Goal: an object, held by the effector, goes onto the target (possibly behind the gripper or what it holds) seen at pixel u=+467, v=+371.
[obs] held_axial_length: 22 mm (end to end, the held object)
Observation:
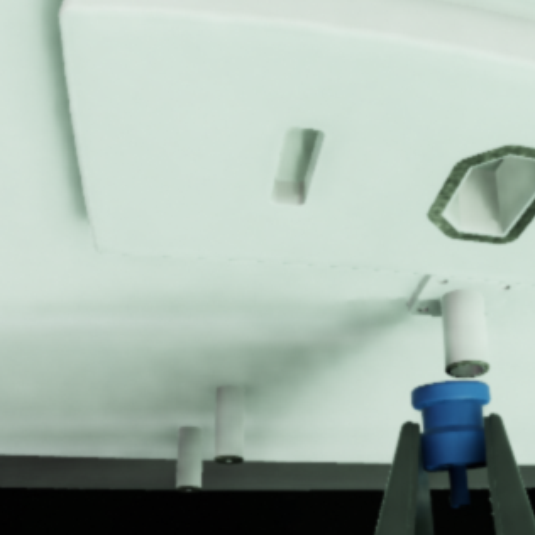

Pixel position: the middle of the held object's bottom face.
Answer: (449, 387)
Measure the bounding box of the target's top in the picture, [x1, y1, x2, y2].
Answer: [445, 363, 490, 378]
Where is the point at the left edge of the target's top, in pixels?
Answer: (445, 372)
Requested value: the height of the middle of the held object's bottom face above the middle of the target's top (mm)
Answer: 3.0
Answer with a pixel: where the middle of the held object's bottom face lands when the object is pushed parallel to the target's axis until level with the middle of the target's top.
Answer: (448, 371)
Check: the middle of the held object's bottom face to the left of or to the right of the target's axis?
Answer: left
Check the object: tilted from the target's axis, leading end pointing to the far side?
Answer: no
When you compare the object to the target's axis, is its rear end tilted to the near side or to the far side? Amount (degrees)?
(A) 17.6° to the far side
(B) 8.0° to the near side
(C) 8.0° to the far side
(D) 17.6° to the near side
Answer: C
